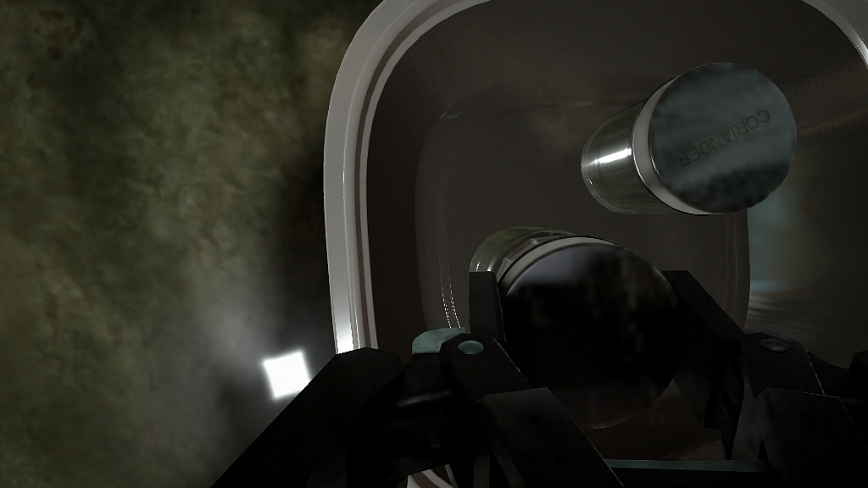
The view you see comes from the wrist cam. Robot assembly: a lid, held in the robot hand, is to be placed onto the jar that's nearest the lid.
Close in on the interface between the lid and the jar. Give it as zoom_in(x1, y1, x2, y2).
zoom_in(390, 158, 720, 488)
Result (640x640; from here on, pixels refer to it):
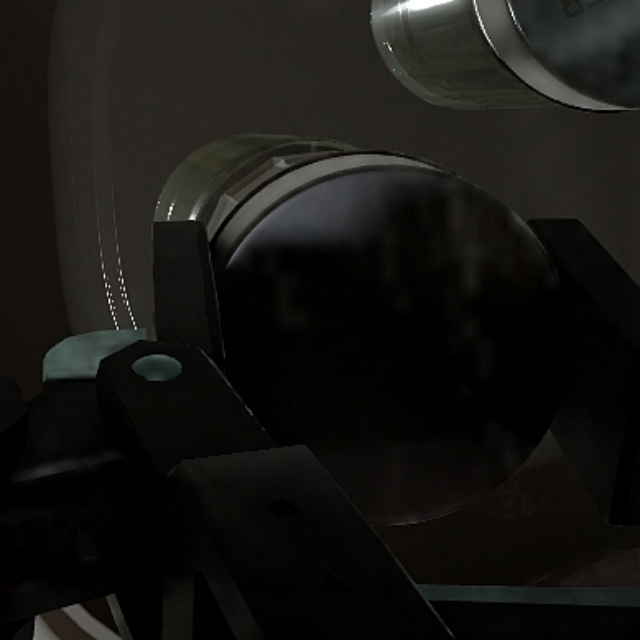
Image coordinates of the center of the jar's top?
(328, 276)
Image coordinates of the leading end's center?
(363, 322)
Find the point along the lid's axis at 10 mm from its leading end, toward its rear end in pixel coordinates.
(378, 340)
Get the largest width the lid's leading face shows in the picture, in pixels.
352 px
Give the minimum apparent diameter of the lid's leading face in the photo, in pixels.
339 px
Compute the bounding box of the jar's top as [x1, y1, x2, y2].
[203, 152, 449, 399]
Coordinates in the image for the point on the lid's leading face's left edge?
(188, 321)
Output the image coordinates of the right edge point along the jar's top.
(452, 276)
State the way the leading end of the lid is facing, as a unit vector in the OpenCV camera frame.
[0.03, -0.10, 0.99]
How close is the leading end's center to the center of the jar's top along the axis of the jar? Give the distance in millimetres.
Unclear when looking along the axis: about 15 to 35 mm. A side view would settle it.
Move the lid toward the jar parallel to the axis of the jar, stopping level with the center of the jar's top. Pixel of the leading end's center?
(317, 292)
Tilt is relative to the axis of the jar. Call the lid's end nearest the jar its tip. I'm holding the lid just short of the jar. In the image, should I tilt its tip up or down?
Down
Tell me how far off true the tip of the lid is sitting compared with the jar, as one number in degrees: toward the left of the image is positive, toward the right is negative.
-3°
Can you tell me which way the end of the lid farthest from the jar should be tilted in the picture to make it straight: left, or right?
Right
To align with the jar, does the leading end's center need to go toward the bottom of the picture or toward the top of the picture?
Up
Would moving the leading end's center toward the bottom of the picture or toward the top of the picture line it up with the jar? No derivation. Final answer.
Up
